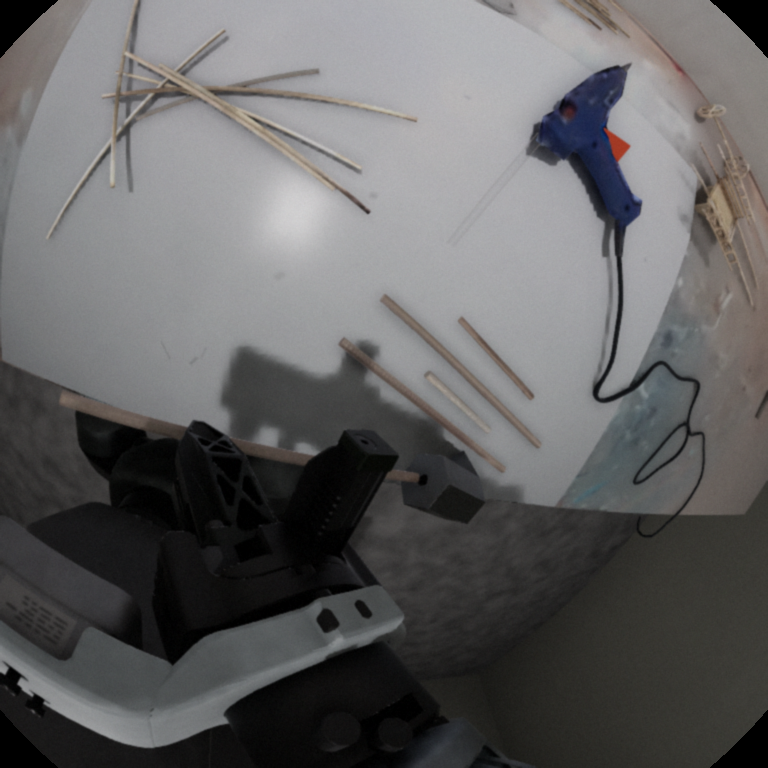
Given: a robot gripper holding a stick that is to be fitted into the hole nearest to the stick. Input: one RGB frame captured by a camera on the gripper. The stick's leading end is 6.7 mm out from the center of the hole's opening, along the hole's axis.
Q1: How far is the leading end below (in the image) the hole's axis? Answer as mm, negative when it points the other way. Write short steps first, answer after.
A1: Leading end at (416, 477), hole at (422, 480)
Gap along the axis ≈ 6.7 mm
Pushed straight in, it lands at (421, 480)
Its miss has a component of 0.7 px down in the image
Scale that way ≈ 1.45 px/mm
Offset = 0.7 / 1.45 = 0.5 mm
Answer: 0.5
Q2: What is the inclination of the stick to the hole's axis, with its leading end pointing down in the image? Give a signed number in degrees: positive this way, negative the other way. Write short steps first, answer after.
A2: Leading end at (416, 477)
50 mm back along its center line: (355, 469)
If it were straight, that would be at (364, 451)
The difference has a component of 19.0 px down in the image
At about 1.71 px/mm, that's 19.0 / 1.71 = 11.1 mm
Its rear end leans asin(11.1 / 50) = 13° that way, so its leading end points up in the image
Answer: -13
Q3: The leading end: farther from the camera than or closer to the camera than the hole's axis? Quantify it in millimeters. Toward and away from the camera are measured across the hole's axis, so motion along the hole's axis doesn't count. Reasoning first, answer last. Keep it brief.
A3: Leading end at (416, 477), hole at (422, 480)
Gap along the axis ≈ 6.7 mm
Pushed straight in, it lands at (421, 480)
Its miss has a component of 0.7 px farther from the camera
Scale that way ≈ 1.1 px/mm
Offset = 0.7 / 1.1 = 0.6 mm
Answer: Farther, 0.6 mm
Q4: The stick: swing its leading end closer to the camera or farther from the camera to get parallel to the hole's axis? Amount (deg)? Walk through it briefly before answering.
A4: Leading end at (416, 477)
50 mm back along its center line: (355, 469)
If it were straight, that would be at (364, 451)
The difference has a component of 1.1 px farther from the camera
At about 1.08 px/mm, that's 1.1 / 1.08 = 1.0 mm
Its rear end leans asin(1.0 / 50) = 1° that way, so its leading end points closer to the camera
Answer: Farther, 1°
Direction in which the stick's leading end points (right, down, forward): [0.76, 0.27, 0.60]
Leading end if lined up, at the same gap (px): (417, 477)
